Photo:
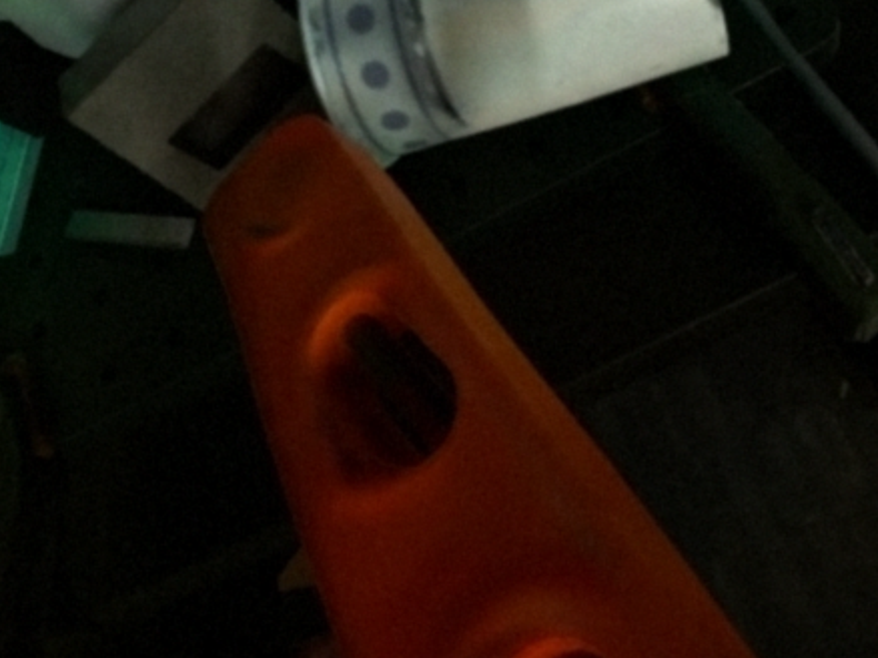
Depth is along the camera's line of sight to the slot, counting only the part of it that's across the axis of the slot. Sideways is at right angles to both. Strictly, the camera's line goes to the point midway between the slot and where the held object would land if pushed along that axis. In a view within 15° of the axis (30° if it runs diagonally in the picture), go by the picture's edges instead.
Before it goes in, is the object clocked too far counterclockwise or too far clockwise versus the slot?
clockwise
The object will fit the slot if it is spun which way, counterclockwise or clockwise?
counterclockwise
